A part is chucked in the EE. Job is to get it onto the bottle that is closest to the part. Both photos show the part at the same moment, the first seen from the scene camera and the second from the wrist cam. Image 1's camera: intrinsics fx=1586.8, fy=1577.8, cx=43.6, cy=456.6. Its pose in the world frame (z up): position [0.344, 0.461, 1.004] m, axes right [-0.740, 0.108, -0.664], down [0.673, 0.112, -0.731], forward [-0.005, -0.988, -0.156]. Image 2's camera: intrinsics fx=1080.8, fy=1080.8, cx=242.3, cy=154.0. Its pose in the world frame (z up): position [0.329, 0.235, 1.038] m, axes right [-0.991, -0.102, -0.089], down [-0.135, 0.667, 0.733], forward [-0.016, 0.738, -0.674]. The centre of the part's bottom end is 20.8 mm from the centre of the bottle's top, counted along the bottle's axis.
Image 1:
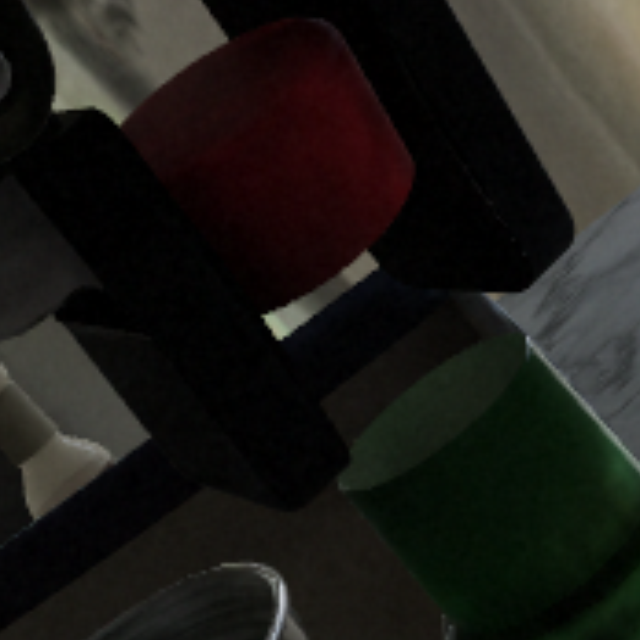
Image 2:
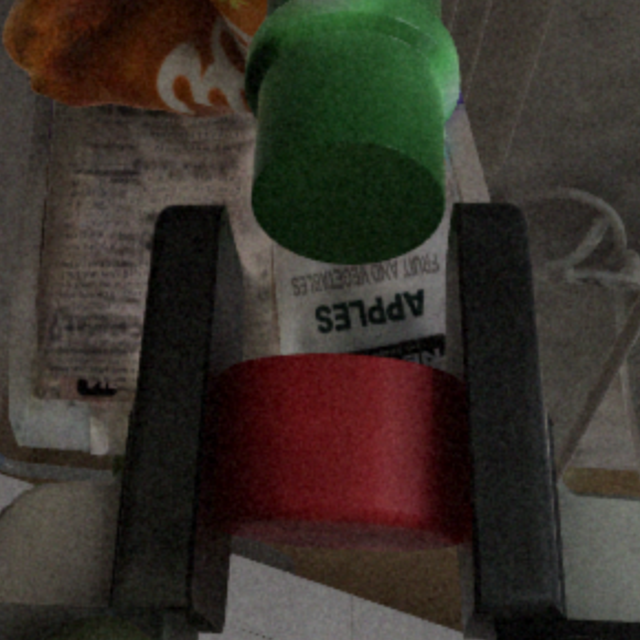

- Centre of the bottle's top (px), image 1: [429, 411]
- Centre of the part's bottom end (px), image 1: [288, 233]
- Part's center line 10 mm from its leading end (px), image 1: [228, 142]
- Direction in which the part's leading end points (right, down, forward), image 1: [0.57, 0.70, 0.43]
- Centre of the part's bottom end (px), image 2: [340, 385]
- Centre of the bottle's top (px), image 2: [346, 207]
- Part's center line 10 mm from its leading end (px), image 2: [337, 491]
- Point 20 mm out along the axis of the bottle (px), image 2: [342, 366]
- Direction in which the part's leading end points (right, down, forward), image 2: [0.07, -0.90, 0.43]
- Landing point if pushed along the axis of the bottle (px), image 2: [345, 220]
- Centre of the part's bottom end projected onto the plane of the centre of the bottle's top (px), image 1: [440, 411]
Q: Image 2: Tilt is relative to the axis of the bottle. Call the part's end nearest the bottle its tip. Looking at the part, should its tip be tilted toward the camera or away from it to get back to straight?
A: away
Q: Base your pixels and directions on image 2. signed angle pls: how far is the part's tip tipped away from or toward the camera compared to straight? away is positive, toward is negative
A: -17°
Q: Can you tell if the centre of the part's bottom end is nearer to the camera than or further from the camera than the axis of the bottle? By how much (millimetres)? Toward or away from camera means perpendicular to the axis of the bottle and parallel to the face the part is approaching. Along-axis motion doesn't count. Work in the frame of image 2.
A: Further, 2.3 mm
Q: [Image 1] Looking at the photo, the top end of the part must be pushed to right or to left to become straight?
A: left
